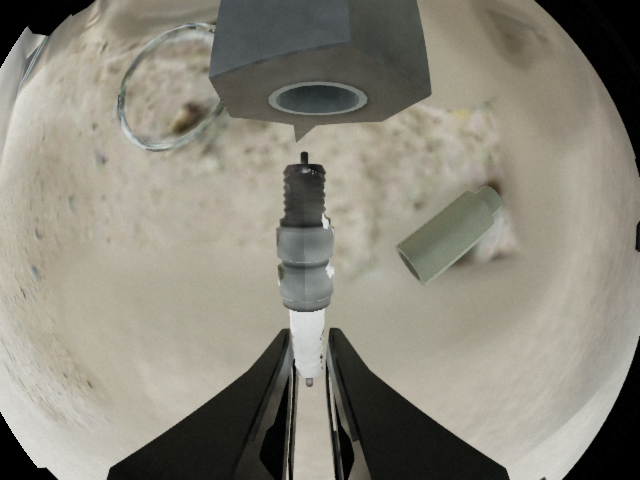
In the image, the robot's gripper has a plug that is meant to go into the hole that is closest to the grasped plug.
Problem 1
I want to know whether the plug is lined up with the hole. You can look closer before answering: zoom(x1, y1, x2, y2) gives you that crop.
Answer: zoom(130, 60, 500, 430)
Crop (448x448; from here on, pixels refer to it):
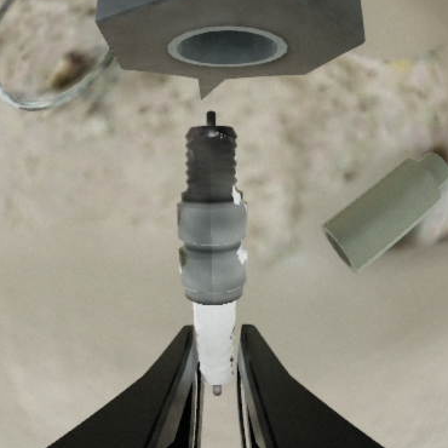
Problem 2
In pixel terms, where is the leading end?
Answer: (211, 110)
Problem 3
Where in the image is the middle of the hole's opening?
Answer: (227, 49)
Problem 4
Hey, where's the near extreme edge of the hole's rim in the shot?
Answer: (229, 30)
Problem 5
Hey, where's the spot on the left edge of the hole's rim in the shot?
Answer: (176, 51)
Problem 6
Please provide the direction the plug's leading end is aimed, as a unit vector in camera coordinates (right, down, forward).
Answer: [0.00, -0.98, -0.20]
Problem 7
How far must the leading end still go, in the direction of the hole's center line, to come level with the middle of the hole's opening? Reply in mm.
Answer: 12.1 mm
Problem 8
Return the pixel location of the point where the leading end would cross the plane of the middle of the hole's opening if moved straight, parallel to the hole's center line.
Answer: (210, 65)
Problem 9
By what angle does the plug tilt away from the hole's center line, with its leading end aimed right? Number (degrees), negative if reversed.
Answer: 0.1
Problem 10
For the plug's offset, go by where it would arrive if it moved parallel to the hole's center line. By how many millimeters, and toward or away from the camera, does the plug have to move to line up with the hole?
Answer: 11.6 mm toward the camera.
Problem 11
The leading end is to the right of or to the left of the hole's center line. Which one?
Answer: left
